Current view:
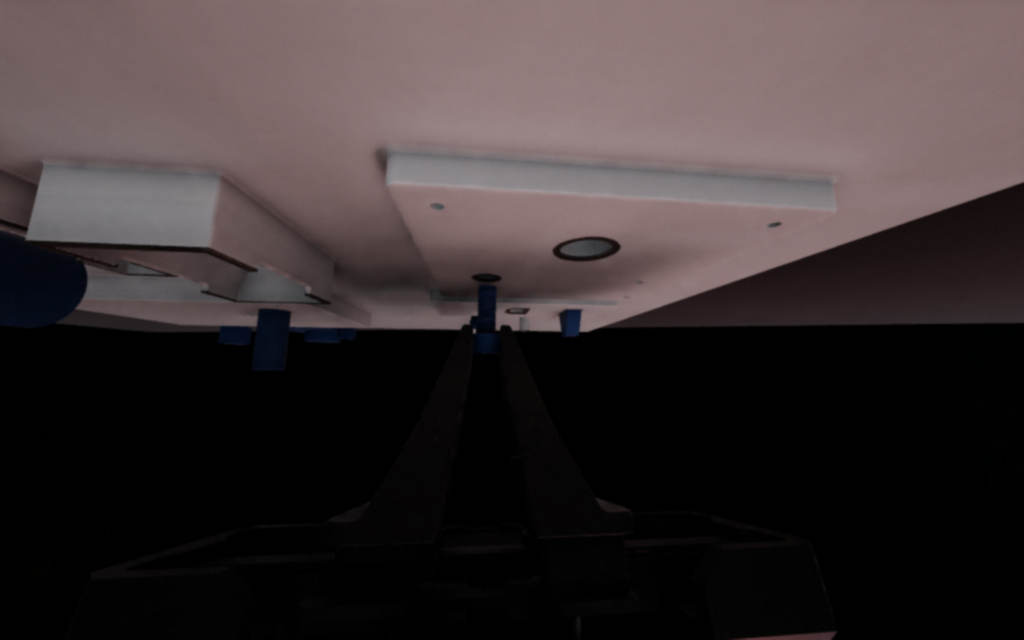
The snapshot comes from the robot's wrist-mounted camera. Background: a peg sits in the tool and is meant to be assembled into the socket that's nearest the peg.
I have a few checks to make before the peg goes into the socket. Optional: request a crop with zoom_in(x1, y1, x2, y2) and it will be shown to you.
zoom_in(430, 250, 560, 380)
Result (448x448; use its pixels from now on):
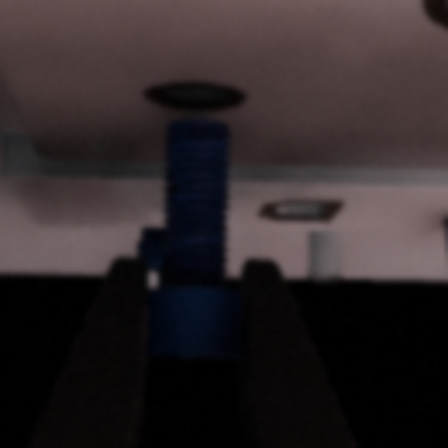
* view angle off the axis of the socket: 74°
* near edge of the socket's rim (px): [195, 86]

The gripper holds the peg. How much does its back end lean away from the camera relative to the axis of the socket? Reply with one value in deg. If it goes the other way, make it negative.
2
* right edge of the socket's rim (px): [230, 97]
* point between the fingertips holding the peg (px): [204, 267]

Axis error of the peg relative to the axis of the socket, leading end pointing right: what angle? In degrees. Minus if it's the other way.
0
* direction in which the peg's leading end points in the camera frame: [0.01, -0.99, 0.12]
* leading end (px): [198, 126]
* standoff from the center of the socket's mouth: 5 mm
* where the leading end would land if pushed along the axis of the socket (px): [199, 90]
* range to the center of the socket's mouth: 14.3 cm
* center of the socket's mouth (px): [195, 97]
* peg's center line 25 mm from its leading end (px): [193, 330]

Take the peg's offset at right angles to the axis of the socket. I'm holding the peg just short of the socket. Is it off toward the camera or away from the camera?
It's off toward the camera.

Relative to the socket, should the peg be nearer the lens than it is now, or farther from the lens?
Farther
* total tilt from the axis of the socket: 2°
